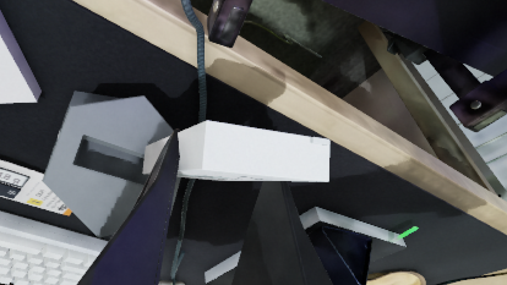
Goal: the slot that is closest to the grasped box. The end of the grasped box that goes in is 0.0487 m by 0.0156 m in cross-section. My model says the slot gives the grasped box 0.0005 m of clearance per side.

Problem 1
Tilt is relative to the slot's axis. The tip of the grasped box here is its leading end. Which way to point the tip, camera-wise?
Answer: Toward the camera.
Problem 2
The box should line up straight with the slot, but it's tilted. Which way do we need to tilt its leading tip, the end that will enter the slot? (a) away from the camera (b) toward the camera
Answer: b
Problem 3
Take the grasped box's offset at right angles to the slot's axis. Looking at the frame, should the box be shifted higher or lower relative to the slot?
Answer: Higher
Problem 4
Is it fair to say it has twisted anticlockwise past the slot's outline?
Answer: Yes
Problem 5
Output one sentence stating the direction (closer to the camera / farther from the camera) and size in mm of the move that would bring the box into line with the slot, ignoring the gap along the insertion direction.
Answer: Move it 34.8 mm closer to the camera.
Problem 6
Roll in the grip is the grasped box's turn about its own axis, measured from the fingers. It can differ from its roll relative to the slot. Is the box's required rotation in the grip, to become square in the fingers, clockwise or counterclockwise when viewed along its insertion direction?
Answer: Clockwise
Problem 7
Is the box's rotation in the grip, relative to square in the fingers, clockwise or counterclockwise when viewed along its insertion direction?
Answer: Counterclockwise
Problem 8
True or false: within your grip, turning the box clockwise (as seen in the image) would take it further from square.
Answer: False
